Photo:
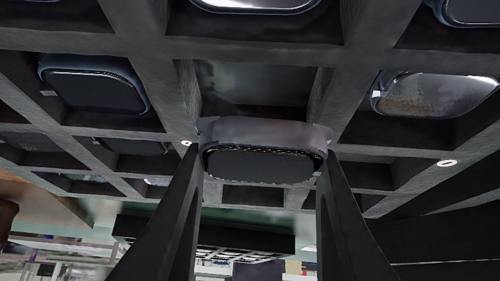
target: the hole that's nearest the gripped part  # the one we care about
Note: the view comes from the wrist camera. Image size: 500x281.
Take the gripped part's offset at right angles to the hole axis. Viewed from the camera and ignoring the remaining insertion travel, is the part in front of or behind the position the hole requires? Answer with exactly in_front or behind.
in_front
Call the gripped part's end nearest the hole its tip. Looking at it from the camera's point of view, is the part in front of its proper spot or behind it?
front
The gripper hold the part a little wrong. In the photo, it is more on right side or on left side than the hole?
Right side
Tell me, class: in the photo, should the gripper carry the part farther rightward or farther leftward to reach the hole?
It should carry it farther leftward.
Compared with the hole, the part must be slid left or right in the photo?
Left
